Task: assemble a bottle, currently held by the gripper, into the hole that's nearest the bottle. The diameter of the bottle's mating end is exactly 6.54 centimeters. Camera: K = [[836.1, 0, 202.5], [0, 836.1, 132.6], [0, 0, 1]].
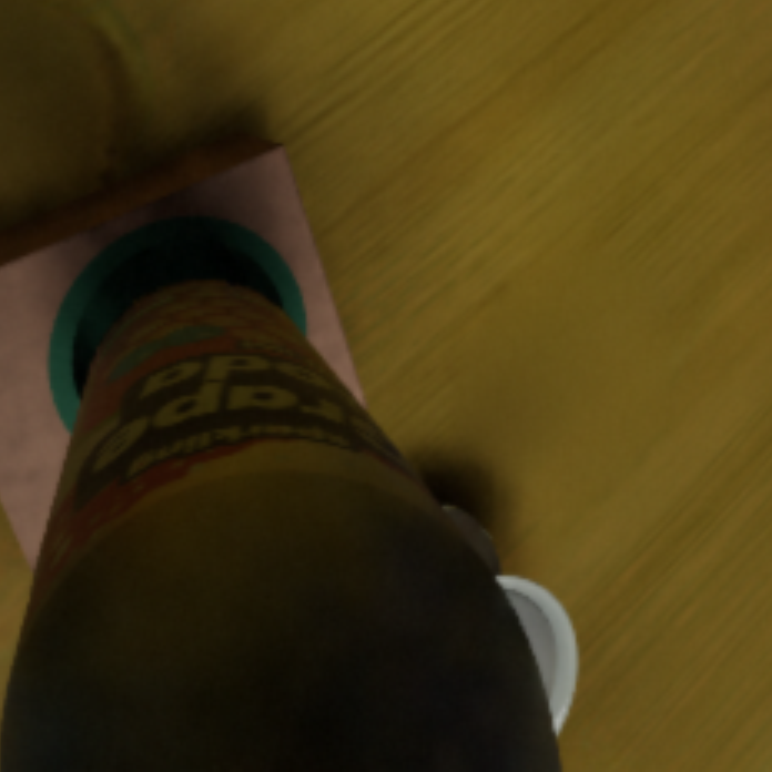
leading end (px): (202, 394)
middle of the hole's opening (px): (184, 349)
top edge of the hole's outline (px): (183, 238)
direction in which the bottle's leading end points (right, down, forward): [-0.07, 0.00, 1.00]
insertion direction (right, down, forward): [-0.33, -0.11, 0.94]
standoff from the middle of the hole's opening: 19.9 mm
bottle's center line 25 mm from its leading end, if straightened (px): (235, 434)
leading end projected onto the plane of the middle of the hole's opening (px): (181, 368)
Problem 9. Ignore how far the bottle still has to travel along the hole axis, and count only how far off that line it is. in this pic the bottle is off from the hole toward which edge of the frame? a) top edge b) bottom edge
b
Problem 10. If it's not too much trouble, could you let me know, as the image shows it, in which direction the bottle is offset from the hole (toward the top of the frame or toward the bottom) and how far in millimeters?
Toward the bottom of the frame, 5.9 mm
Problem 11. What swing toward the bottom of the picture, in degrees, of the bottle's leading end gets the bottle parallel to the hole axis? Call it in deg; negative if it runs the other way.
-7
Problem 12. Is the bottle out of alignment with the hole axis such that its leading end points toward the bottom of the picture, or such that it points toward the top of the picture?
down
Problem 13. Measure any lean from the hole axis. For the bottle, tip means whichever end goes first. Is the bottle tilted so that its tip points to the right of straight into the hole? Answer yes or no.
yes
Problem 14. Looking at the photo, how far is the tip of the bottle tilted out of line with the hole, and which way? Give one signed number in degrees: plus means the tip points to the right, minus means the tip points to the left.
15°
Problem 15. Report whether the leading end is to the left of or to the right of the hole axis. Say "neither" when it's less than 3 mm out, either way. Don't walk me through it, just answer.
neither
